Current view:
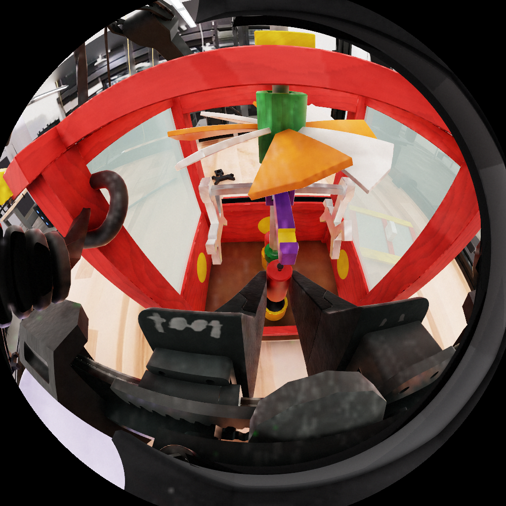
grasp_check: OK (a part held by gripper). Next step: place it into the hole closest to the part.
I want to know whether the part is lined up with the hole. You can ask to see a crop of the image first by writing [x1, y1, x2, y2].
[230, 240, 330, 340]
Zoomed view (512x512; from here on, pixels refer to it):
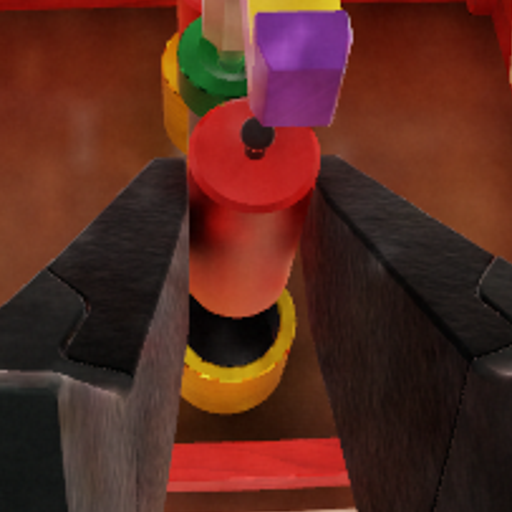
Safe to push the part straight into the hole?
Yes. It's lined up and straight, so guide it straight in.
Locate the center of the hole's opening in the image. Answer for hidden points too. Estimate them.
x=230, y=319
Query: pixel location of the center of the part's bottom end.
x=235, y=269
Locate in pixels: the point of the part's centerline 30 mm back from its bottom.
x=253, y=159
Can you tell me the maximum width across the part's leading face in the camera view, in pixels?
104 px
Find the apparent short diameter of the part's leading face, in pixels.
96 px
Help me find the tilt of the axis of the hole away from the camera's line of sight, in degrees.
21°
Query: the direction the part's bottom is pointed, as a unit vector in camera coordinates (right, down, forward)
[0.04, 0.57, 0.82]
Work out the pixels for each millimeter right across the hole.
6.6
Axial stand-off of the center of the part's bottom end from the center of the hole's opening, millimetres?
18.9 mm
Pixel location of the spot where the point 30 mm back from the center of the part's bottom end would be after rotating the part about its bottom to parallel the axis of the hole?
x=249, y=154
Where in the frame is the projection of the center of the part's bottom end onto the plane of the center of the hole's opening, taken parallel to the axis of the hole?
x=229, y=320
